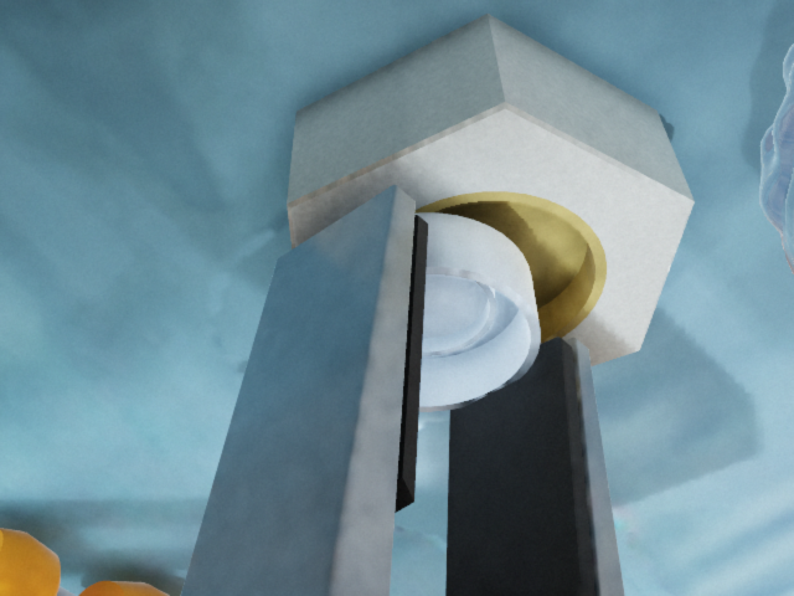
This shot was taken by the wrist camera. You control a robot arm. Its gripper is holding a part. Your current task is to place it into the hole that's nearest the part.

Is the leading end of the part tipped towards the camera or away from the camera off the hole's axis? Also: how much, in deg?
0°
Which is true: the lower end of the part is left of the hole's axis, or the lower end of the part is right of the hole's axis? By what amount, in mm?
left, 9 mm
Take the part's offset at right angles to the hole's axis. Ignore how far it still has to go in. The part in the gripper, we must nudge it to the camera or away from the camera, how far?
Away from the camera, 2 mm.
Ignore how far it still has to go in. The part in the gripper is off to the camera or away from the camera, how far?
To the camera, 2 mm.
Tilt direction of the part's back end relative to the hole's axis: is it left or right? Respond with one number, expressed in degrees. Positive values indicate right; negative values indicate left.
-1
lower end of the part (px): [424, 288]
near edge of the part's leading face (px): [414, 208]
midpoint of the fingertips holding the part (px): [439, 311]
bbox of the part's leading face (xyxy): [318, 208, 531, 355]
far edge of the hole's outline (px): [486, 356]
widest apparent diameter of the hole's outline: 226 px
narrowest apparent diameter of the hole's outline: 154 px
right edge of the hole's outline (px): [595, 275]
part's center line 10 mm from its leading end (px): [426, 336]
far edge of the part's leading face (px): [433, 354]
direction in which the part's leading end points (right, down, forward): [-0.01, -0.73, 0.68]
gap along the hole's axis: 1 mm
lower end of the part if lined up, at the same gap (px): [482, 290]
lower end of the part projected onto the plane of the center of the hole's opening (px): [424, 285]
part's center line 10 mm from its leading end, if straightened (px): [427, 336]
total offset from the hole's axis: 9 mm
